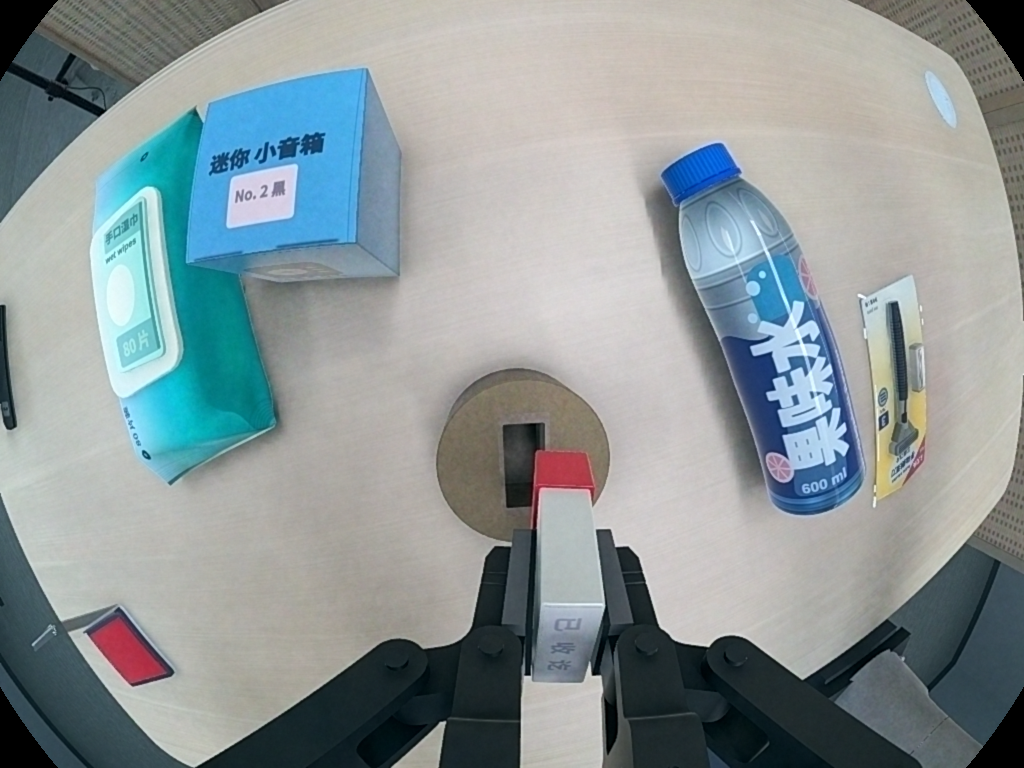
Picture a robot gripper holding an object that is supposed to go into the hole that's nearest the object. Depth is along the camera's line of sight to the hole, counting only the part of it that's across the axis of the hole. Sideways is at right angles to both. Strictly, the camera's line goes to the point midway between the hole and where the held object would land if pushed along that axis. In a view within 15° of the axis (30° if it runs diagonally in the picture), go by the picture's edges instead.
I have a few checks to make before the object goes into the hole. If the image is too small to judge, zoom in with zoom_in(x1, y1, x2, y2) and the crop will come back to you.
zoom_in(390, 340, 740, 690)
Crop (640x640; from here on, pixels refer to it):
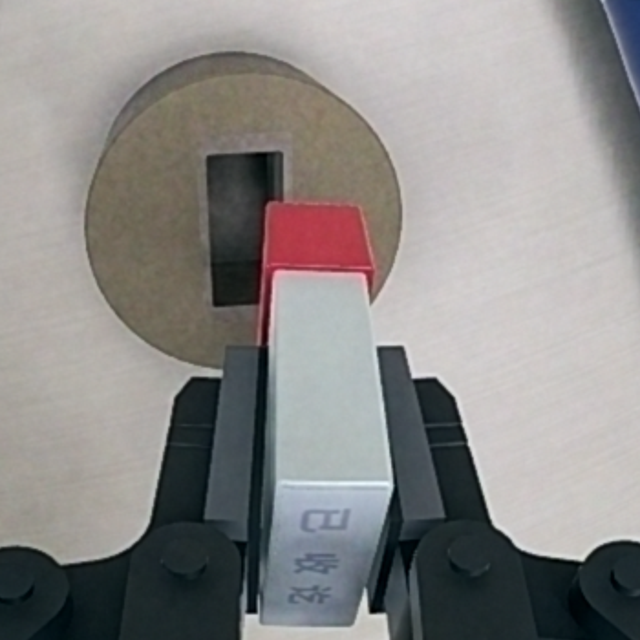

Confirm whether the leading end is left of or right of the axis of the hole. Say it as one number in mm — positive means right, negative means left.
7

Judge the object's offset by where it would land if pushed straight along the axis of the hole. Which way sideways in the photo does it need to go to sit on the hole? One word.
left

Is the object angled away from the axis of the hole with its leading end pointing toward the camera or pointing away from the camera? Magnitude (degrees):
6° toward

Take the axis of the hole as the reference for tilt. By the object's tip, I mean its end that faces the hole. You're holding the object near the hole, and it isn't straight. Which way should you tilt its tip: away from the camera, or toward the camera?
away

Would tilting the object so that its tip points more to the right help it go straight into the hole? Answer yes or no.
no

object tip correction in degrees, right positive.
-11

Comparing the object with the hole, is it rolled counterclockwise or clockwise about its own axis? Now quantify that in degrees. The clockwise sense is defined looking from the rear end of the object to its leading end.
4° clockwise
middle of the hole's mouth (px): [246, 231]
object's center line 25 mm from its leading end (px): [311, 371]
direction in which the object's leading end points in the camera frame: [0.06, -0.30, 0.95]
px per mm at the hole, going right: 4.2
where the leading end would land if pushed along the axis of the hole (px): [279, 229]
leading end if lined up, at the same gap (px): [266, 293]
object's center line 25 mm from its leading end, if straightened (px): [333, 351]
